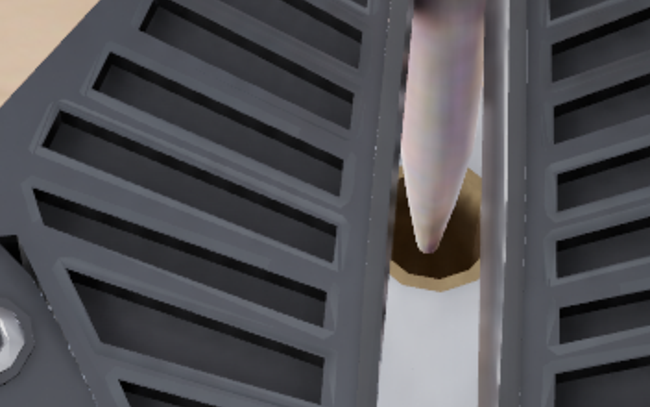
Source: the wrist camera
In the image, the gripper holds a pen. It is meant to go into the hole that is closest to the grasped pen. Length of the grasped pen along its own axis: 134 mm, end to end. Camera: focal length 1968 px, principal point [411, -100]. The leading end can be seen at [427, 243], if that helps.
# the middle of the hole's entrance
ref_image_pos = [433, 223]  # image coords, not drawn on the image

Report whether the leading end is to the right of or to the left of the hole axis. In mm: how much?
0.4 mm left
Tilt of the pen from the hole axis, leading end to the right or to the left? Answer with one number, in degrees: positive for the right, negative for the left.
0.6
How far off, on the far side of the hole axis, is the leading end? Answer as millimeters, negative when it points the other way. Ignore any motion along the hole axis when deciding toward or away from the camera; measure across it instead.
-2.4
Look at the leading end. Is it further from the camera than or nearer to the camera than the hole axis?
Nearer
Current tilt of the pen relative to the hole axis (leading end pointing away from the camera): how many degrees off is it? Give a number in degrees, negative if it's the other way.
0.3
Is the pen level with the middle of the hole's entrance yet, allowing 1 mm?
Yes
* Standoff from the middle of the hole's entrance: 0.3 mm
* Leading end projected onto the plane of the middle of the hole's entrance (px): [427, 245]
